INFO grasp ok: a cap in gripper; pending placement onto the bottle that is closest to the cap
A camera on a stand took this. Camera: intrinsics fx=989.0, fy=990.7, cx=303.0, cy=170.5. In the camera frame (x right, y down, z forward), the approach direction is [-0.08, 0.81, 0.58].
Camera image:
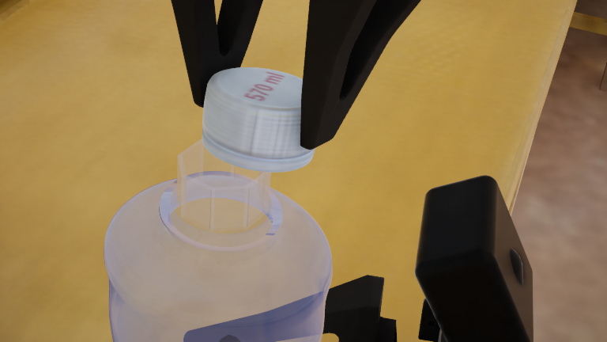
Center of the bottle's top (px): (224, 162)
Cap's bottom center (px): (257, 147)
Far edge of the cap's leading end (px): (257, 124)
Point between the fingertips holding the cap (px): (262, 123)
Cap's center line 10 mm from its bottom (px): (262, 115)
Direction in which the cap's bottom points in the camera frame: [-0.17, 0.89, 0.42]
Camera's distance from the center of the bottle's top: 28.7 cm
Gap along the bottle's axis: 7.4 mm
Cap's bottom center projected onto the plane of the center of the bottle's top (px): (256, 168)
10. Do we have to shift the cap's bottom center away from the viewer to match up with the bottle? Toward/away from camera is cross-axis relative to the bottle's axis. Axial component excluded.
Yes
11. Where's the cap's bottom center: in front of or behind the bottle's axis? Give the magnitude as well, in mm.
2.0 mm in front
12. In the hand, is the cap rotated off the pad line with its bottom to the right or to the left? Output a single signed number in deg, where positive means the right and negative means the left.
0
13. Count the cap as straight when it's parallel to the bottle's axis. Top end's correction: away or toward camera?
toward
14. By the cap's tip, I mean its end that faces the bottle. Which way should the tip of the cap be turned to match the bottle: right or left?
Right
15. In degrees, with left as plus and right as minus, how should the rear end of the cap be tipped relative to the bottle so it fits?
+6°
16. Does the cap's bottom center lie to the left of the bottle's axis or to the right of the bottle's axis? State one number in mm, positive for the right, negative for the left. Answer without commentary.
9.3
